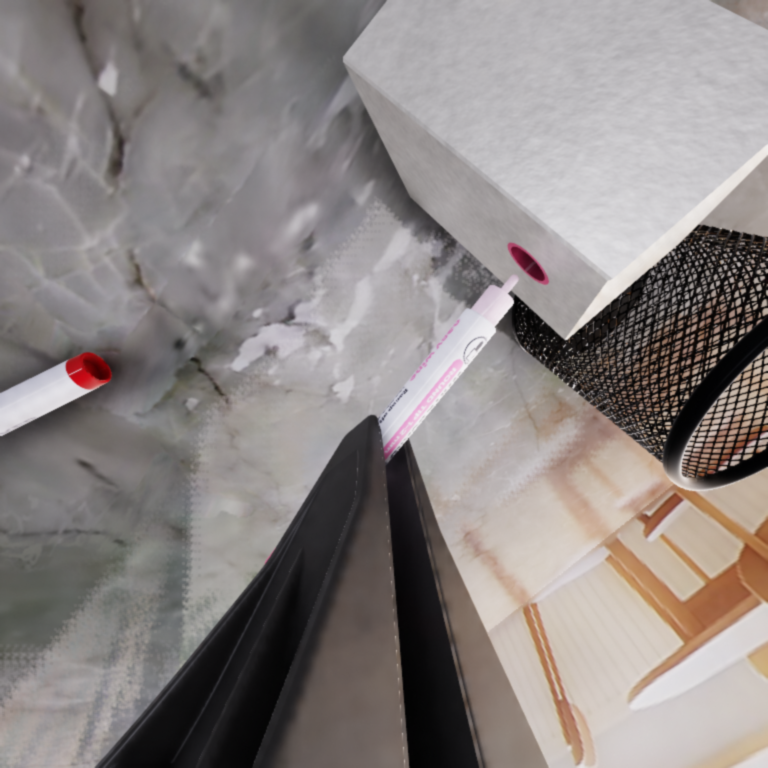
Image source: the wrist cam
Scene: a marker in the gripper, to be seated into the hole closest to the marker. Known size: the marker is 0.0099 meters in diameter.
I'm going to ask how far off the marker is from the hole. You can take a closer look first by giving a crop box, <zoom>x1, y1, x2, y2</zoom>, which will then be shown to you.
<zoom>380, 190, 580, 390</zoom>
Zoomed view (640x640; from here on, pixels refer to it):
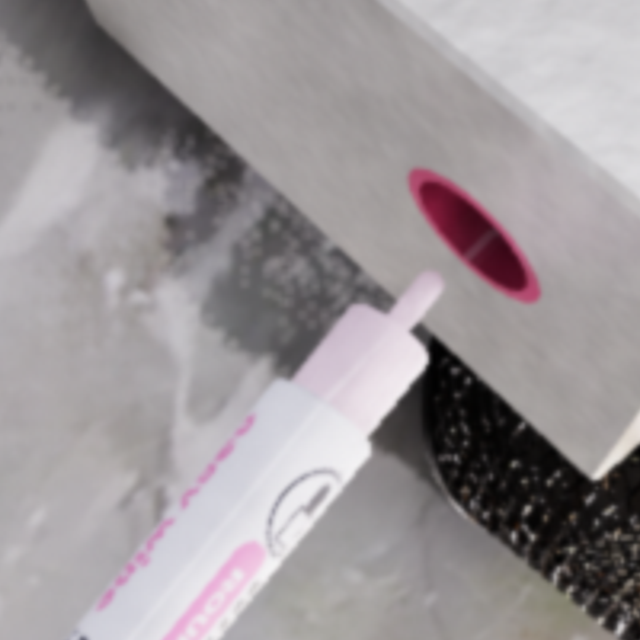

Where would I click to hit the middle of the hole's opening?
x=472, y=236

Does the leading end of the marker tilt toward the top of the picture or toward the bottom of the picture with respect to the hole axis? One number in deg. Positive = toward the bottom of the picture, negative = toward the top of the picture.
-8

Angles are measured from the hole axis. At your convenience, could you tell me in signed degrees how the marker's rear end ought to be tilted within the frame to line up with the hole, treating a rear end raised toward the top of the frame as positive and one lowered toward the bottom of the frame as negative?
+8°

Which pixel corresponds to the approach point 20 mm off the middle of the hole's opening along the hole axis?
x=280, y=417

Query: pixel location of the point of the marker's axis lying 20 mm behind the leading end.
x=279, y=468

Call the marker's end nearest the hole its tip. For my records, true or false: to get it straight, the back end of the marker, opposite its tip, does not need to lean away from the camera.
False

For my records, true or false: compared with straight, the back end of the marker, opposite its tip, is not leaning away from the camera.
True

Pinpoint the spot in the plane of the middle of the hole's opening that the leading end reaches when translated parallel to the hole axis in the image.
x=469, y=244

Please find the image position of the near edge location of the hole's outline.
x=489, y=220

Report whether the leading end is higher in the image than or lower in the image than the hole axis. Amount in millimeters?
0.3 mm lower

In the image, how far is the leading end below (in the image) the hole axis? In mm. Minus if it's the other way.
0.3

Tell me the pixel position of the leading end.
x=438, y=273
